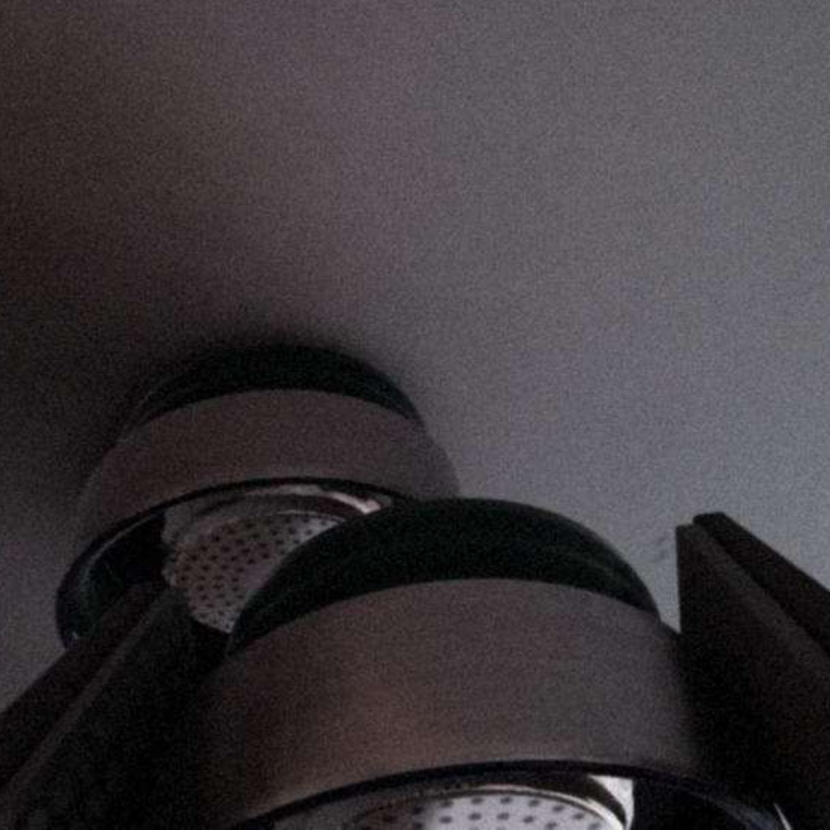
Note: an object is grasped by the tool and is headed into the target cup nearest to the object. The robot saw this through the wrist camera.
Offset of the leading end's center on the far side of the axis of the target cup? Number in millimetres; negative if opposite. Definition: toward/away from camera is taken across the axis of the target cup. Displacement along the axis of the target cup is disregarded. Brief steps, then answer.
Leading end at (448, 654), target cup at (284, 615)
Gap along the axis ≈ 19.0 mm
Pushed straight in, it lands at (427, 548)
Its miss has a component of 46.1 px to the near side
Scale that way ≈ 3.49 px/mm
Offset = 46.1 / 3.49 = 13.2 mm
Final answer: -13.2

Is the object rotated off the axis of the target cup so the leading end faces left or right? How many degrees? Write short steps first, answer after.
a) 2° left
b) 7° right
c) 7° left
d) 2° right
Leading end at (448, 654)
20 mm back along its center line: (458, 792)
If it were straight, that would be at (476, 802)
The difference has a component of 19.5 px left
At about 8.18 px/mm, that's 19.5 / 8.18 = 2.4 mm
Its rear end leans asin(2.4 / 20) = 7° that way, so its leading end points right
Final answer: b

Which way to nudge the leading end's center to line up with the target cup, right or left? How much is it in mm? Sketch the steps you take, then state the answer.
Leading end at (448, 654), target cup at (284, 615)
Gap along the axis ≈ 19.0 mm
Pushed straight in, it lands at (427, 548)
Its miss has a component of 148.7 px right
Scale that way ≈ 6.16 px/mm
Offset = 148.7 / 6.16 = 24.1 mm
Final answer: 24.1 mm left

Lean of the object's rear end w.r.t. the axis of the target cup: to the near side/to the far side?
Near side

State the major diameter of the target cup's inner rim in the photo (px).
404

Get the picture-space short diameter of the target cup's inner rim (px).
220

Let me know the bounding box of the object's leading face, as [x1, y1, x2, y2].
[235, 495, 649, 772]

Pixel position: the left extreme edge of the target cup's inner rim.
(74, 648)

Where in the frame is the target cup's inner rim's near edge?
(256, 487)

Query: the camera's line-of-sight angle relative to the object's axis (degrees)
52

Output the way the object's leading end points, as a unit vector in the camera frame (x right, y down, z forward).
[-0.11, -0.53, 0.84]

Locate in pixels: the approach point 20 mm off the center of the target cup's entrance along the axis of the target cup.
(286, 733)

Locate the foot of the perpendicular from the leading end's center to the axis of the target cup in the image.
(286, 727)
